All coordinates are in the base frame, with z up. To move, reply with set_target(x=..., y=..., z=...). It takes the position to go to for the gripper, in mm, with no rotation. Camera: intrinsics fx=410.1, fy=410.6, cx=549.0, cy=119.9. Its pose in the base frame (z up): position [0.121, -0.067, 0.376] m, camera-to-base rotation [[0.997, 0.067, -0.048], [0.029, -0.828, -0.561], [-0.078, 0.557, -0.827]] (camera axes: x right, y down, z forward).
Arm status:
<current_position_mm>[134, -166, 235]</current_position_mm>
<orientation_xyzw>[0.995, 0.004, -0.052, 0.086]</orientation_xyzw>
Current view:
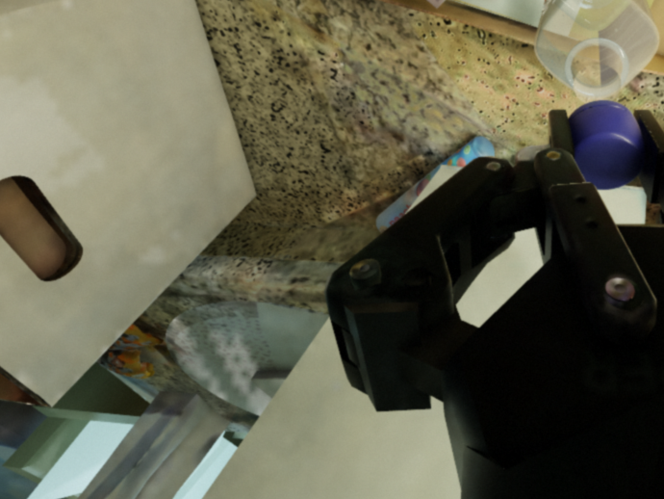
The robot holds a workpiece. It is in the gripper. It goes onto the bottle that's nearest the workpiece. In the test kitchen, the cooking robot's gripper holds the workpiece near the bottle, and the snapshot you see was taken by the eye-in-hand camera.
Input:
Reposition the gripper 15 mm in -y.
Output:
set_target(x=134, y=-181, z=235)
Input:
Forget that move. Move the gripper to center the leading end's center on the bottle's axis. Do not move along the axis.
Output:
set_target(x=134, y=-166, z=235)
